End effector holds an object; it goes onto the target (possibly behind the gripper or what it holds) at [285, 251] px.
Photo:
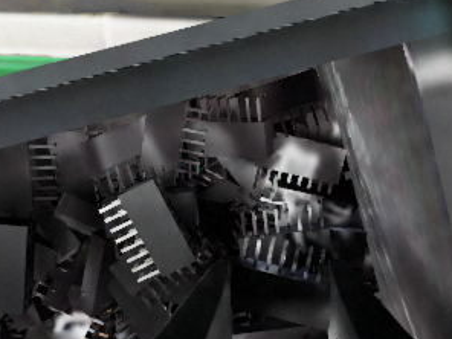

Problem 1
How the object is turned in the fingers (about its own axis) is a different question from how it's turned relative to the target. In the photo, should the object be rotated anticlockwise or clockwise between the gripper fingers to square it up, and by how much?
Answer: It should be rotated 12.1° anticlockwise between the fingers.

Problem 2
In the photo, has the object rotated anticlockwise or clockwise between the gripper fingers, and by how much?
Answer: It has rotated 12.1° clockwise between the fingers.

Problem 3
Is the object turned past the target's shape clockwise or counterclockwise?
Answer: clockwise

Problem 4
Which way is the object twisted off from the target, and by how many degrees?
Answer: Clockwise, 17.6°

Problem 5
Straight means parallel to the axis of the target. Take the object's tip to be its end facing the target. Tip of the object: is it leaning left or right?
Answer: Right.

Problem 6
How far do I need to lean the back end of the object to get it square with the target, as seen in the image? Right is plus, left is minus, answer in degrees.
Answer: 8.4°

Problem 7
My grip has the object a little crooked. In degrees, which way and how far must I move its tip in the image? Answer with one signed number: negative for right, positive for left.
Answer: 8.4°
